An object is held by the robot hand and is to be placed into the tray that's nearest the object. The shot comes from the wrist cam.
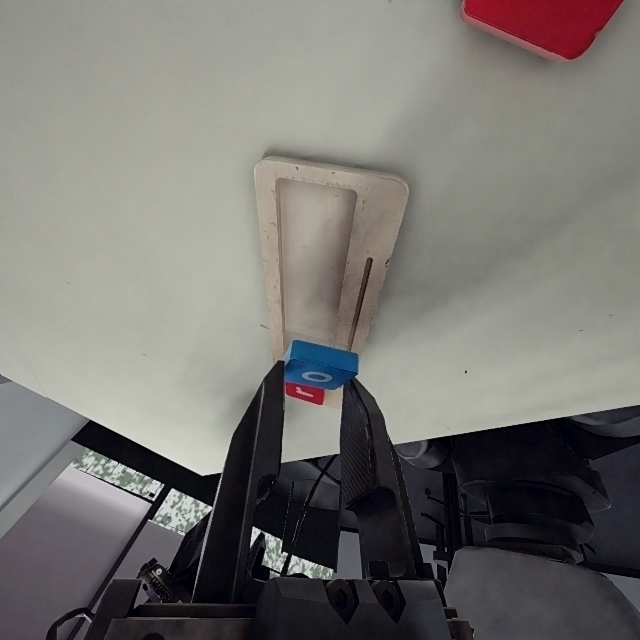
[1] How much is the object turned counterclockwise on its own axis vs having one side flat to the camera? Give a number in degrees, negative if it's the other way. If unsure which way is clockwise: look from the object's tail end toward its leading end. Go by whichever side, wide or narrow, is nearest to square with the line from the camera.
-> -16

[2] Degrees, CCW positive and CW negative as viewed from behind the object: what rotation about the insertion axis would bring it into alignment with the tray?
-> 18°

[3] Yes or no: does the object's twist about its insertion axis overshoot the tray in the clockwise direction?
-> Yes

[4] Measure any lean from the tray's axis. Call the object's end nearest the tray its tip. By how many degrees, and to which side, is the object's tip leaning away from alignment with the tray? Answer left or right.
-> 15 degrees, left

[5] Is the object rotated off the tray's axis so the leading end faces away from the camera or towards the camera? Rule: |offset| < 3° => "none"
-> Towards

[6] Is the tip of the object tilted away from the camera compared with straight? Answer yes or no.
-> no

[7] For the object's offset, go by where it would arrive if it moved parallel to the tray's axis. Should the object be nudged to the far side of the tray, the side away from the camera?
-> No
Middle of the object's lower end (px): x=317, y=358
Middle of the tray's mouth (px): x=308, y=309
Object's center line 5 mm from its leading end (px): x=316, y=368
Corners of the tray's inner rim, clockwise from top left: x=273, y=176, x=358, y=190, x=327, y=381, x=283, y=368
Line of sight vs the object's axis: 67°
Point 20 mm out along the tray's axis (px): x=296, y=333
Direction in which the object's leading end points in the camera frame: [0.09, -0.85, 0.52]
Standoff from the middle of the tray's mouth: 28.0 mm
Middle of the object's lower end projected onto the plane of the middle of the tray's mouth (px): x=331, y=322
